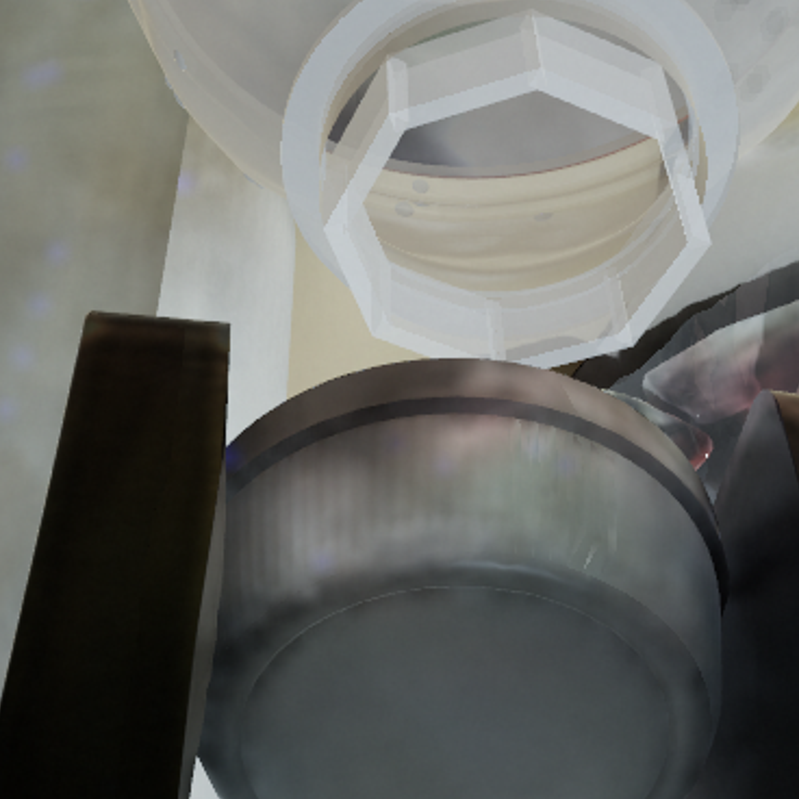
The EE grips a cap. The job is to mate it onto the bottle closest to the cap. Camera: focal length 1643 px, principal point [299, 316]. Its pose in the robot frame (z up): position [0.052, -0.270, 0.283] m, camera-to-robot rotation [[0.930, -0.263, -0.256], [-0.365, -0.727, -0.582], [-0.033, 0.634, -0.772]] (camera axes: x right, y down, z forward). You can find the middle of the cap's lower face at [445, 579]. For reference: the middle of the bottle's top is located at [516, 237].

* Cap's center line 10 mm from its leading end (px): [453, 723]
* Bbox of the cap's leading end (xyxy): [174, 357, 719, 763]
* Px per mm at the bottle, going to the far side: 12.5
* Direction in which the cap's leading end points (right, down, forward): [0.03, -0.58, 0.82]
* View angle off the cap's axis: 44°
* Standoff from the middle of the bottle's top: 25 mm
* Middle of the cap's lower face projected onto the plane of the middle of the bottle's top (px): [431, 293]
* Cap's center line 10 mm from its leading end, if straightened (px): [452, 733]
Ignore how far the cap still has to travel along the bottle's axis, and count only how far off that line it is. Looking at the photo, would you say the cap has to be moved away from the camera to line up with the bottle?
No
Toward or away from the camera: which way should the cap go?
Toward the camera
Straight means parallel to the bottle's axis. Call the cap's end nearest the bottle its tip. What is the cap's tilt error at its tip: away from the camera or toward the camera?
The tip is off by 4° away from the camera.
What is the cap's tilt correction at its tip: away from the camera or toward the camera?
The tip needs 4° toward the camera.
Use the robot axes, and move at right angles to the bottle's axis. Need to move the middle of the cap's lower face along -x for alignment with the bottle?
No
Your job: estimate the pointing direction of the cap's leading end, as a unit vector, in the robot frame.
[-0.03, -0.07, -1.00]
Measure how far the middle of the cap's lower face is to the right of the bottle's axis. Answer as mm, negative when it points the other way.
-6
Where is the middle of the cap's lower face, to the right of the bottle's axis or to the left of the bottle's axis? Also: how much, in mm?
Left, 6 mm
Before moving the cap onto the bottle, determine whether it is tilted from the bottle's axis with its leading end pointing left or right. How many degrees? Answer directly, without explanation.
Left, 1°
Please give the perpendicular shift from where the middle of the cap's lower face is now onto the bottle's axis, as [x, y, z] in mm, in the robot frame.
[6.6, 2.5, 0.0]
